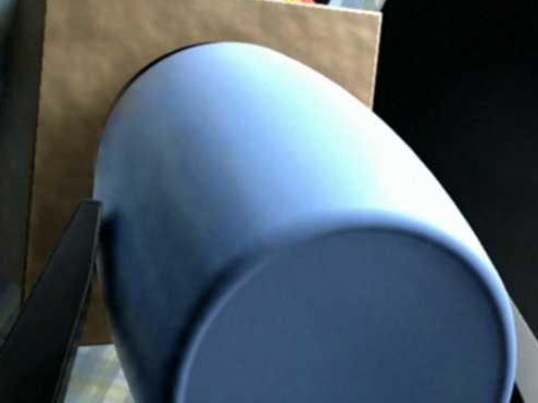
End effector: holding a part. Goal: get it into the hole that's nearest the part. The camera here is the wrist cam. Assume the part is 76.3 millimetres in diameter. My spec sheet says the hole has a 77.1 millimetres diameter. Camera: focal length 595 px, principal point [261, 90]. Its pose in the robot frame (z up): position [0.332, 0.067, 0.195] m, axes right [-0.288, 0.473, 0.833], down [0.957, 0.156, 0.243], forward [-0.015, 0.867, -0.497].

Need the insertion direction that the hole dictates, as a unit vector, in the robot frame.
[0.00, 0.66, -0.76]

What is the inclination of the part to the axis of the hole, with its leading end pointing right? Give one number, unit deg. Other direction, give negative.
+6

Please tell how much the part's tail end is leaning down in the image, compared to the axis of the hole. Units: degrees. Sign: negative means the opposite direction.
+4

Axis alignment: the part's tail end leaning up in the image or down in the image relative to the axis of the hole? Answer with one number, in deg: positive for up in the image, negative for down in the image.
-4

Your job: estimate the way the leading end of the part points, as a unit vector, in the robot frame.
[-0.10, 0.71, -0.70]

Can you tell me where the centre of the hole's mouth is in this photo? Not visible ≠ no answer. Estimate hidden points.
[217, 162]

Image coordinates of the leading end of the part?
[226, 167]

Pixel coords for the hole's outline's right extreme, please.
[327, 155]

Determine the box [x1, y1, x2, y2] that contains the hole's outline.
[93, 42, 327, 279]

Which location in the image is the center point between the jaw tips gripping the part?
[272, 223]

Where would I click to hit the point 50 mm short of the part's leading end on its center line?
[262, 229]

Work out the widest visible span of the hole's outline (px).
242 px

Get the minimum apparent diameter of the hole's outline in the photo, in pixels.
227 px

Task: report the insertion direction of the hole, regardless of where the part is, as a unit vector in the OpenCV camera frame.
[-0.32, -0.08, 0.94]

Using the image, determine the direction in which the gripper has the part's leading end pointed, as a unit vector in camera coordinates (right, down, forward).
[-0.22, -0.15, 0.96]

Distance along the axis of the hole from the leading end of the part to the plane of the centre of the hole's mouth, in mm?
10.4 mm

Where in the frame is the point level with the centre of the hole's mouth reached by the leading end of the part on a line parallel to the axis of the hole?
[218, 160]
